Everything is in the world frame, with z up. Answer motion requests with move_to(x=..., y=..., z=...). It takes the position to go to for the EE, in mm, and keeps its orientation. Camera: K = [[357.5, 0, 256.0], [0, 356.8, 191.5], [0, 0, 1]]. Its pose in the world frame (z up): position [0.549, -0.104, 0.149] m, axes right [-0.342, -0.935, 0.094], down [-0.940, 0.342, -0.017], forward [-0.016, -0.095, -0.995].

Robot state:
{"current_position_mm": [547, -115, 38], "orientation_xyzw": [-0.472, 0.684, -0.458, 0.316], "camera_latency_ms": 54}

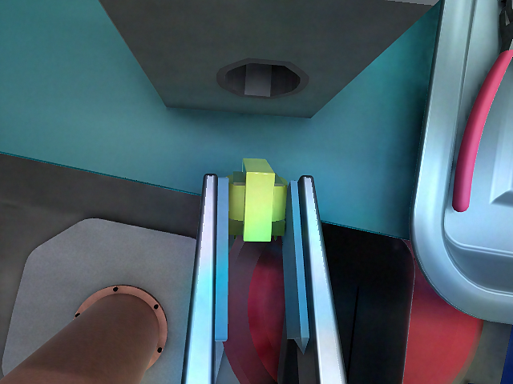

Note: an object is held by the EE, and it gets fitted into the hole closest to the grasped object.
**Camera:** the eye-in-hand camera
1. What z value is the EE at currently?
38
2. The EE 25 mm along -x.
move_to(x=522, y=-115, z=38)
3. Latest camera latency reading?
54 ms
